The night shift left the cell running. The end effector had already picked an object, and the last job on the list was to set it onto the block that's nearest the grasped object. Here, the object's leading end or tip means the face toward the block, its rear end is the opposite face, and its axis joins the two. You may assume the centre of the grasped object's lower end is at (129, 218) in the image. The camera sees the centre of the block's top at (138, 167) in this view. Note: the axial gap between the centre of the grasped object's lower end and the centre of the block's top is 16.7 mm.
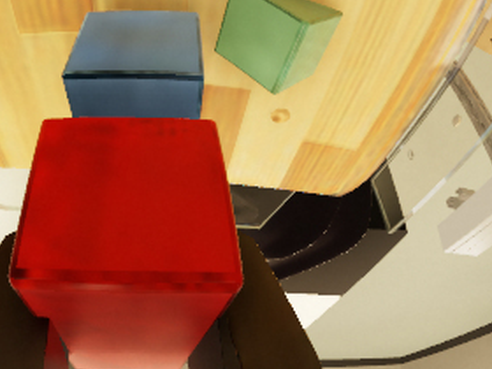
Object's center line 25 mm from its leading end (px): (127, 325)
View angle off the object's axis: 56.5°
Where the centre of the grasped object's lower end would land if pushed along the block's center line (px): (136, 161)
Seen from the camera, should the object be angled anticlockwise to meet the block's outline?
Yes
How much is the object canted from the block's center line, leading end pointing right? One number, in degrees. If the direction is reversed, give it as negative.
-4.9
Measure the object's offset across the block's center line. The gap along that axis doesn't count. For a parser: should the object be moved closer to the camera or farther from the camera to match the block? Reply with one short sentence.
It should be moved farther from the camera.
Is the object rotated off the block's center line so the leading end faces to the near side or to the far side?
Far side
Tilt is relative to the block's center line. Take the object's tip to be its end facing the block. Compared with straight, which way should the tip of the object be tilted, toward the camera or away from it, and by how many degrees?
Toward the camera, 4.2°
